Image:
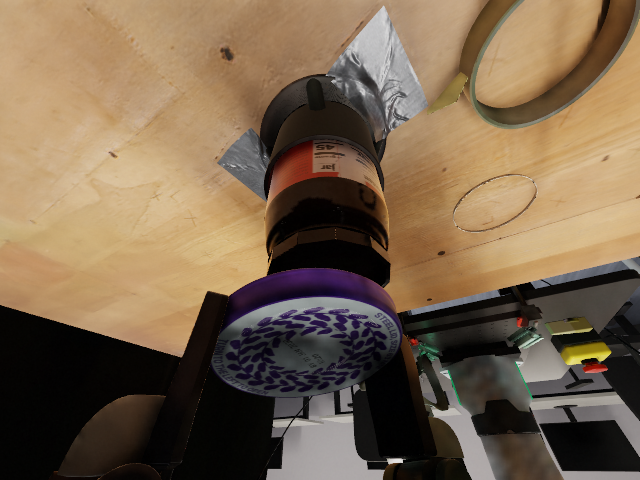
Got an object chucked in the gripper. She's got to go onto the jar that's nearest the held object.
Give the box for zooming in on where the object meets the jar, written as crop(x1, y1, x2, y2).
crop(70, 110, 430, 470)
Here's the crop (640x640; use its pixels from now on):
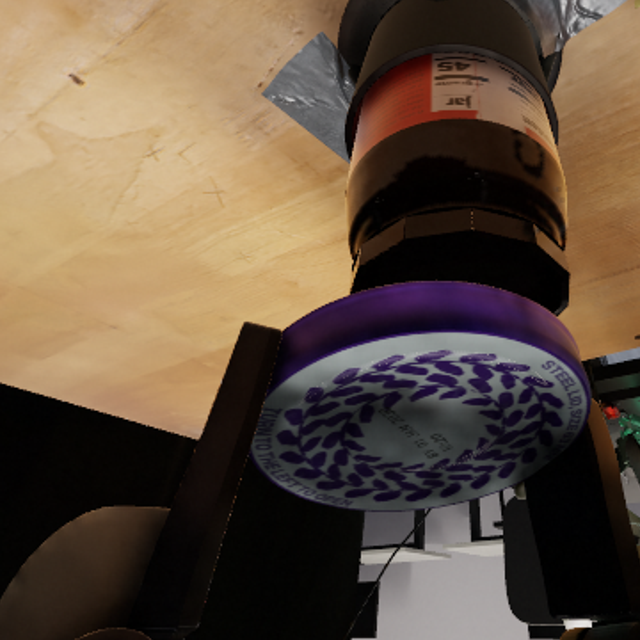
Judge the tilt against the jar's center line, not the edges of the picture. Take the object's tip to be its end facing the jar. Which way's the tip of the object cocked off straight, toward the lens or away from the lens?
Away
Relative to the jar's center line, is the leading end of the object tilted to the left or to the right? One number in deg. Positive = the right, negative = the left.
-6
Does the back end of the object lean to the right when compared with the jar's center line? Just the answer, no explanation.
yes
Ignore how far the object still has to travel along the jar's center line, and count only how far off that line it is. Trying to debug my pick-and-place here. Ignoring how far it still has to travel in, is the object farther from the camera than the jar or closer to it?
Closer
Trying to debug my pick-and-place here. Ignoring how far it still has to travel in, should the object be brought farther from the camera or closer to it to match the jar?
Farther
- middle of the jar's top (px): (459, 303)
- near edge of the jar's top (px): (462, 229)
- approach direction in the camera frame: [-0.01, -0.74, 0.67]
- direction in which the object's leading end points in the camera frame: [-0.12, -0.60, 0.79]
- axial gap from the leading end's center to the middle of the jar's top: 29.0 mm
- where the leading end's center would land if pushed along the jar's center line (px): (424, 281)
